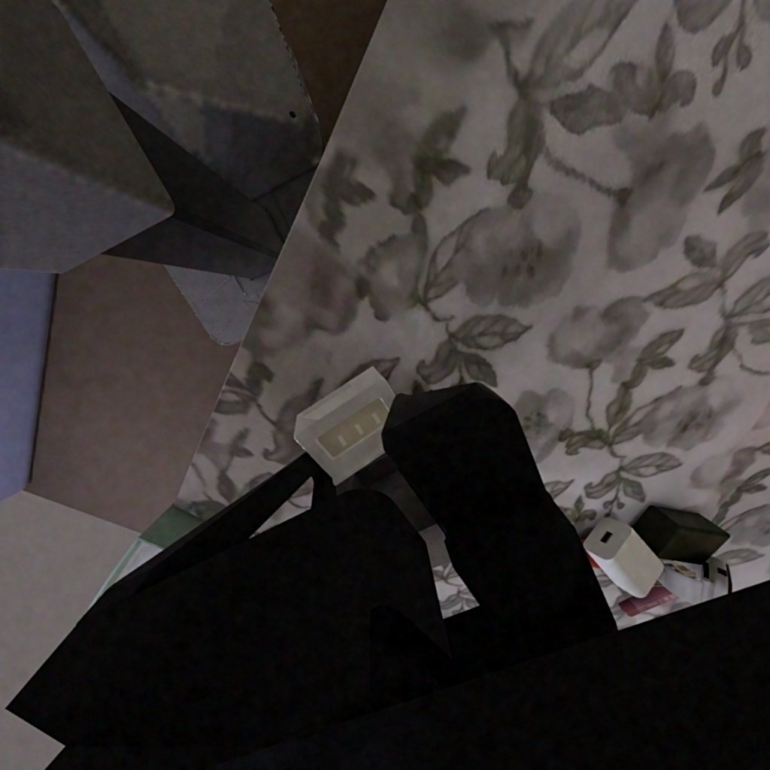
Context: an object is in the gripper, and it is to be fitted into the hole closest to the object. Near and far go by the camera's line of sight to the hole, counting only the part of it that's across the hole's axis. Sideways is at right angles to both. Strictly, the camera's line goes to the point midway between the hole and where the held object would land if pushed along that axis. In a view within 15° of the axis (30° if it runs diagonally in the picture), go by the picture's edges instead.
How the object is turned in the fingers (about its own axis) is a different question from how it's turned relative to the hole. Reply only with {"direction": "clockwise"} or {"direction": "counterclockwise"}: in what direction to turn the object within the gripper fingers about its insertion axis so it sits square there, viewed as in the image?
{"direction": "clockwise"}
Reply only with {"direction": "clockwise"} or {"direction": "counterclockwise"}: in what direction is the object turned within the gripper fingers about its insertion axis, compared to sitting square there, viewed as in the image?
{"direction": "counterclockwise"}
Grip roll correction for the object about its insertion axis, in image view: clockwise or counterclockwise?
clockwise
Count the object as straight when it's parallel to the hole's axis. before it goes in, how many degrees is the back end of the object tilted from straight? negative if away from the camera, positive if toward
+8°
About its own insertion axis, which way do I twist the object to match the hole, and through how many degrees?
Clockwise, through 14 degrees.
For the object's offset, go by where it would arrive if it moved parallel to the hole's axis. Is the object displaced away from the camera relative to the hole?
Yes
